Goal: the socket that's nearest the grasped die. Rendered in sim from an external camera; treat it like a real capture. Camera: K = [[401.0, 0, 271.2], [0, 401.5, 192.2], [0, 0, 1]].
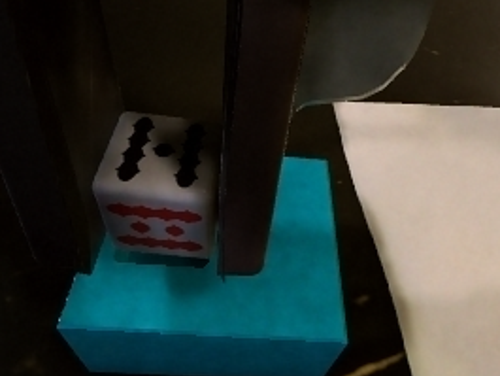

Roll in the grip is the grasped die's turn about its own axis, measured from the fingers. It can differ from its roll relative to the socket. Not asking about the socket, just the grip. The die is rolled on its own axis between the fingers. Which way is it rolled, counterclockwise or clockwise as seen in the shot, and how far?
Clockwise, 3.3°
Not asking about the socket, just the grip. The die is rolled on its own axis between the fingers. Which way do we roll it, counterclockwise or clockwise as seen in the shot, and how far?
Counterclockwise, 3.3°
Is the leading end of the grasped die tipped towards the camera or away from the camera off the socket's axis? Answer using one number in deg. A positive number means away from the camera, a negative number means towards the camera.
0.4
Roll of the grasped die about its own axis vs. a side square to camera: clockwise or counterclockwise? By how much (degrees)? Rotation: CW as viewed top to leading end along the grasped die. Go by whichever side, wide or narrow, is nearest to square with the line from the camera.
Clockwise, 15.9 degrees
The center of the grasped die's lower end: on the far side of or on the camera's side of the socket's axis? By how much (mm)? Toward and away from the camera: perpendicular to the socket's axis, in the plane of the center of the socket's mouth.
Camera's side, 7 mm
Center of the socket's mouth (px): [168, 226]
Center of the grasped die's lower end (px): [172, 216]
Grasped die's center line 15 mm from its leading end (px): [165, 154]
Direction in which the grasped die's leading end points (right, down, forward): [-0.13, 0.64, 0.76]
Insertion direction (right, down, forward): [-0.12, 0.64, 0.76]
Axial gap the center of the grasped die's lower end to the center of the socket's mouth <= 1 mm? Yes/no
No
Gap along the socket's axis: 12 mm
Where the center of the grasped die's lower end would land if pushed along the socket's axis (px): [176, 254]
